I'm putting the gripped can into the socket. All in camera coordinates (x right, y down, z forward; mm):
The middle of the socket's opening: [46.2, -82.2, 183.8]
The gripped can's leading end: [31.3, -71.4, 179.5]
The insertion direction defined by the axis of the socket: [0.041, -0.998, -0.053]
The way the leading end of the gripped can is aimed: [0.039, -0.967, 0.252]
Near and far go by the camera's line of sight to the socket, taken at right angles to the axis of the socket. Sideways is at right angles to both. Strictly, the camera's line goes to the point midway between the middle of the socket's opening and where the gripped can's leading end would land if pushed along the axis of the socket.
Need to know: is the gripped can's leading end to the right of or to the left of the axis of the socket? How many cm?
1.33 cm left
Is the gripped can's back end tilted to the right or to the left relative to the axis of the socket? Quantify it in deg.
3.3° right
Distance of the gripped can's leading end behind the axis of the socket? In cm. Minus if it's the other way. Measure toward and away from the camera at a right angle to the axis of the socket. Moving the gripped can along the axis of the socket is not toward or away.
-0.75
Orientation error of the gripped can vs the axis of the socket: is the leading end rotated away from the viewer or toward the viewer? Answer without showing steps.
Away
